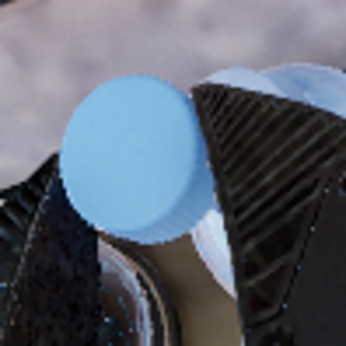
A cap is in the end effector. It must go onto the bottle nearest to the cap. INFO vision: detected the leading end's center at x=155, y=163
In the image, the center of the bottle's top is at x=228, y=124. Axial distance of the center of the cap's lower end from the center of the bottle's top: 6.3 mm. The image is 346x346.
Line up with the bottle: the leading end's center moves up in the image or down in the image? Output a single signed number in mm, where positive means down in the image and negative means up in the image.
-15.2
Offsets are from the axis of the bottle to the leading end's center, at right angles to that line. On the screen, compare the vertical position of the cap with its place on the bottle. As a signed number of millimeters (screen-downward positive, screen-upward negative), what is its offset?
+15.2 mm
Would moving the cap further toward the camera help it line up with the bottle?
Yes
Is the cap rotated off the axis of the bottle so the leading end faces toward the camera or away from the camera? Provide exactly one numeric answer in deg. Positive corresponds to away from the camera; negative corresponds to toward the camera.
10
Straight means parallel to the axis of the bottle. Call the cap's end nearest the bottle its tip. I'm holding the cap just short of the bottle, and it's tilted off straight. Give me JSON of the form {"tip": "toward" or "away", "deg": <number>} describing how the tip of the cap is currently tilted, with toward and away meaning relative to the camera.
{"tip": "away", "deg": 10}
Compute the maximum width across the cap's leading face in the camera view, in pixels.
155 px
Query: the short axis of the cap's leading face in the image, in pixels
133 px
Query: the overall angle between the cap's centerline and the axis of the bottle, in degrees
10°
